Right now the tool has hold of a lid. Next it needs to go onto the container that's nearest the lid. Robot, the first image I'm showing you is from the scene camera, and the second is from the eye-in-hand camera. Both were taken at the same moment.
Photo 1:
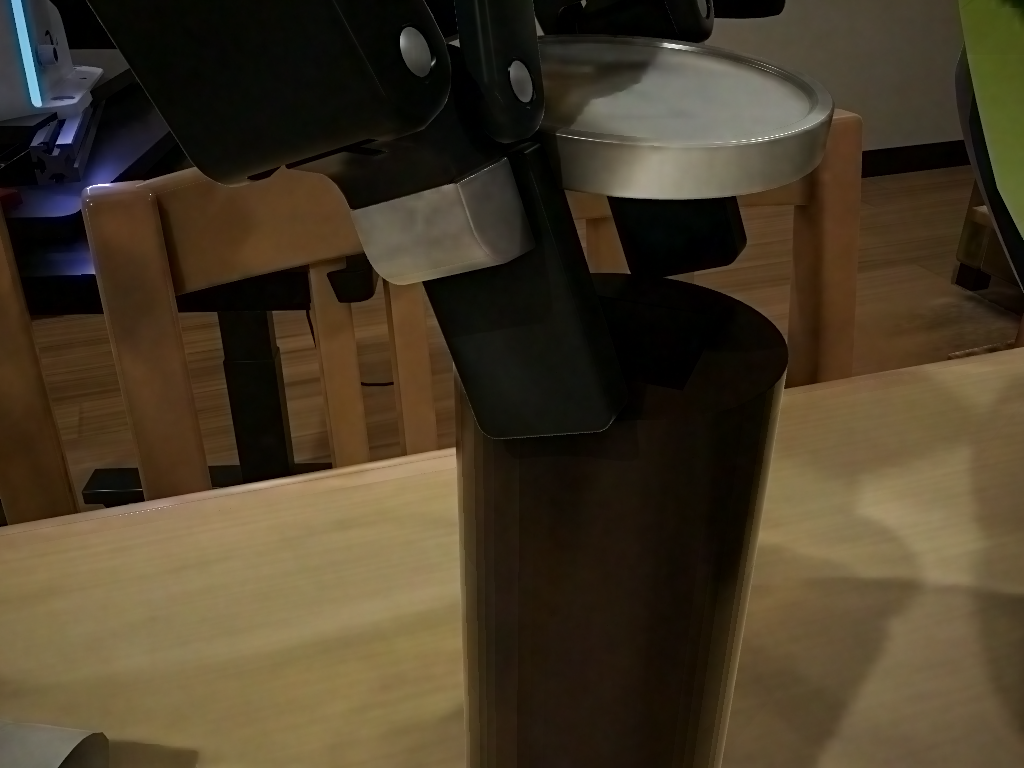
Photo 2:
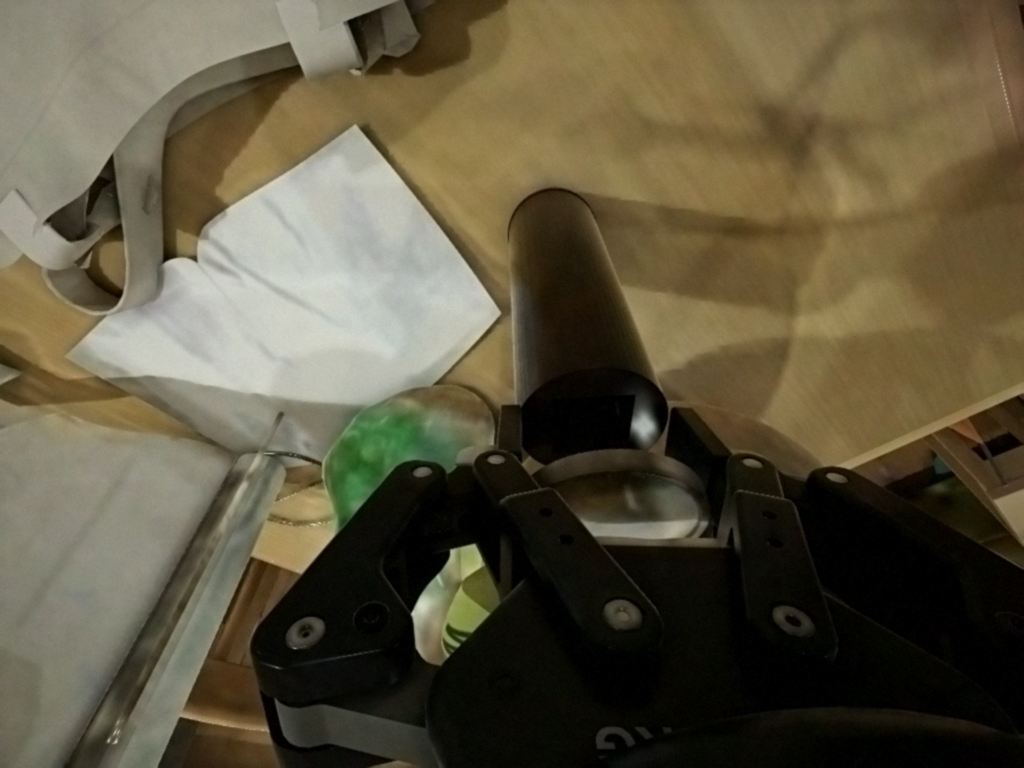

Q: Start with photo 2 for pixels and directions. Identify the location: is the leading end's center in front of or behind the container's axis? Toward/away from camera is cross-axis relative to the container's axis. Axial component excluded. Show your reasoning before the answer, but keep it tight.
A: Photo 2: leading end at (607, 504), container at (591, 426)
Photo 1: leading end at (625, 127), container at (618, 334)
Let g be the gap along the axis, d the offset away from photo 2's camera, and s the offset to the right in photo 2
s ≈ -0.2 mm
In photo 2 it looks 24.2 mm out along the axis: 0.74 g + 0.68 d = 24.2
In photo 1 it looks -0.8 mm across the axis (right is positive): 1.0 d + 0.08 s = -0.8
Solving: g = 33.4 mm, d = -0.8 mm
So: In front
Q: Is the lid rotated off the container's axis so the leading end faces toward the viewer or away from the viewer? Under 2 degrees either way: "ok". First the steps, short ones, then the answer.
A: If it were straight, the lid would be seen about 57° from end-on
It's seen about 60° from end-on
Its rear end leans 60 - 57 = 3° away from the viewer, so its leading end points toward the viewer
So: Toward
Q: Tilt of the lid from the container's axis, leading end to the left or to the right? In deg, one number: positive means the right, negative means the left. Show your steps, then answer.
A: Leading end at (607, 504)
10 mm back along its center line: (611, 535)
If it were straight, that would be at (613, 534)
The difference has a component of 2.1 px to the left
At about 3.52 px/mm, that's 2.1 / 3.52 = 0.6 mm
Its rear end leans asin(0.6 / 10) = 3° that way, so its leading end points to the right
So: +3
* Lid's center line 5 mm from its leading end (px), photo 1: (629, 93)
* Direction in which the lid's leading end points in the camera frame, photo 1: [-0.04, 0.84, 0.54]
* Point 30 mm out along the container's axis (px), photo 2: (606, 496)
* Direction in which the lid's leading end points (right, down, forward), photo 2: [0.03, -0.71, 0.71]
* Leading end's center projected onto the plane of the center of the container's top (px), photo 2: (590, 424)
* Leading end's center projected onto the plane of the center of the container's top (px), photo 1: (613, 334)
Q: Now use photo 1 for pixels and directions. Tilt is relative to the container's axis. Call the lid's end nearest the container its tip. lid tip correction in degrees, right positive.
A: 3
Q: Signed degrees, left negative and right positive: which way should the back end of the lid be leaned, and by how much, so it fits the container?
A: -3°
